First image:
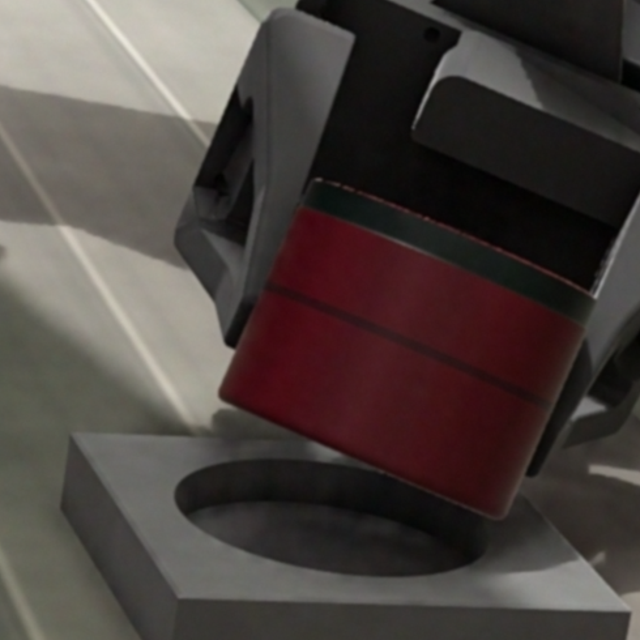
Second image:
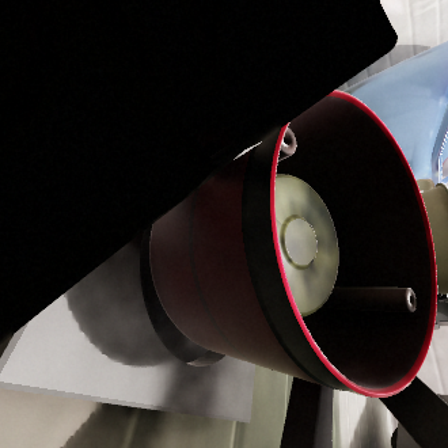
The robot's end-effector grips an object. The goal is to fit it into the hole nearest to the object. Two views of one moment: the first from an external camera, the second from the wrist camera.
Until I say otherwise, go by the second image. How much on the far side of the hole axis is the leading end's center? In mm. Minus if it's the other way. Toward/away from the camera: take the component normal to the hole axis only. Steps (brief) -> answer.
The second image: leading end at [238, 251], hole at [210, 266]
The first image: leading end at [358, 460], hole at [331, 515]
Let g be the gap along the axis, d the offset away from the second image's camera, and s the offset downward in the second image
s ≈ -3.8 mm
In the second image it looks 10.6 mm out along the axis: 0.82 g + 0.57 d + 0.01 s = 10.6
In the first image it looks 12.5 mm out along the axis: 0.94 g - 0.27 d + 0.21 s = 12.5
Solving: g = 13.8 mm, d = -1.2 mm
Final answer: -1.2
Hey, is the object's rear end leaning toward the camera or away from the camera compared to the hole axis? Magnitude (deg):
Toward, 23 degrees
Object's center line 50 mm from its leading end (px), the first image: [453, 242]
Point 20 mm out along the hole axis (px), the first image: [345, 427]
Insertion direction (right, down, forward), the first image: [-0.12, 0.94, 0.33]
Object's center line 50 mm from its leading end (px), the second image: [375, 229]
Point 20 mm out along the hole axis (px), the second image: [257, 260]
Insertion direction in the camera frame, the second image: [-0.88, 0.18, 0.45]
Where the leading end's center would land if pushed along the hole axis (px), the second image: [207, 256]
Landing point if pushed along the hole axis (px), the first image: [348, 520]
